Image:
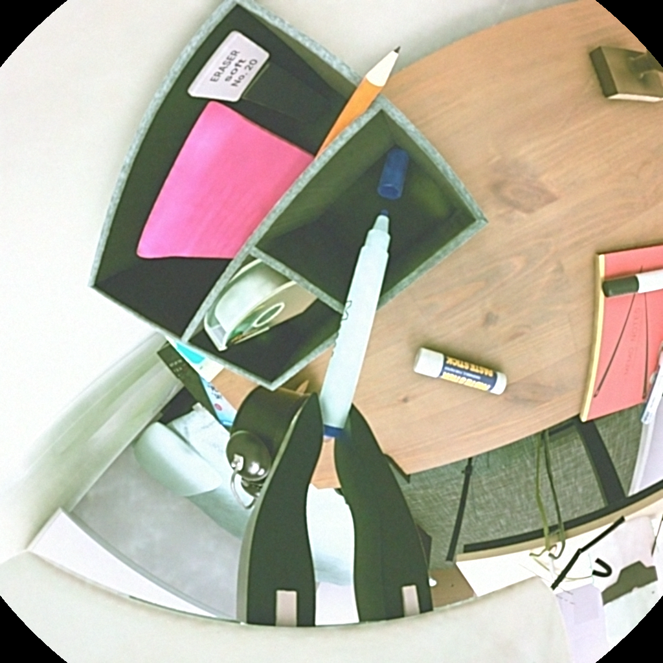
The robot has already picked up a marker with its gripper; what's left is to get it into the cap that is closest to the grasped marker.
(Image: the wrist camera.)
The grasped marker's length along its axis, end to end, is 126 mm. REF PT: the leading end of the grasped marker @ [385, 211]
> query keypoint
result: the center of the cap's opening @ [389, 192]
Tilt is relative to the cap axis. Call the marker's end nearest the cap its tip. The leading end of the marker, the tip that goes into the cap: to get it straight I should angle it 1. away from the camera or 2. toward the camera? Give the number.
2

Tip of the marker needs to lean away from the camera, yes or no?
No

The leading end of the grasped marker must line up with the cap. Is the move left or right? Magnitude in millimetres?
Left, 0.4 mm

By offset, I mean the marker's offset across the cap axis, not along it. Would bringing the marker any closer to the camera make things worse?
Yes
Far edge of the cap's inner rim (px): [387, 197]
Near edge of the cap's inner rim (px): [390, 186]
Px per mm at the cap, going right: 1.6
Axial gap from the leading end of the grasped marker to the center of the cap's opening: 18.7 mm
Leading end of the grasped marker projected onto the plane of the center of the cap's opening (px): [391, 187]
